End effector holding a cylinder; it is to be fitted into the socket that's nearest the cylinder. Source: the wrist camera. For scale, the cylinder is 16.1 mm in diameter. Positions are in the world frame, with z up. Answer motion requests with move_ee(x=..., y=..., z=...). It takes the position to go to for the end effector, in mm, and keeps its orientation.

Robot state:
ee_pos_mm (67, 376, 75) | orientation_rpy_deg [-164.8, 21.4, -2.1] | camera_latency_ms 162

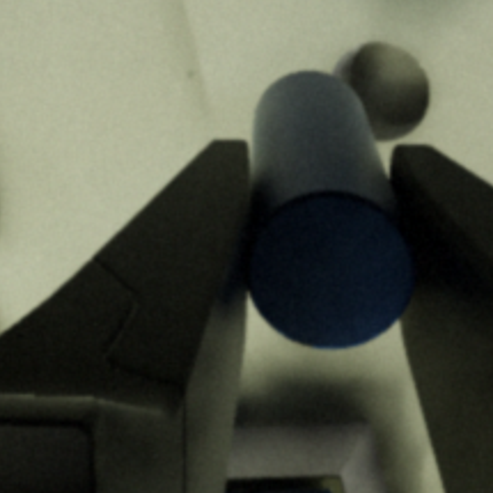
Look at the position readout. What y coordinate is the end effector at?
376 mm
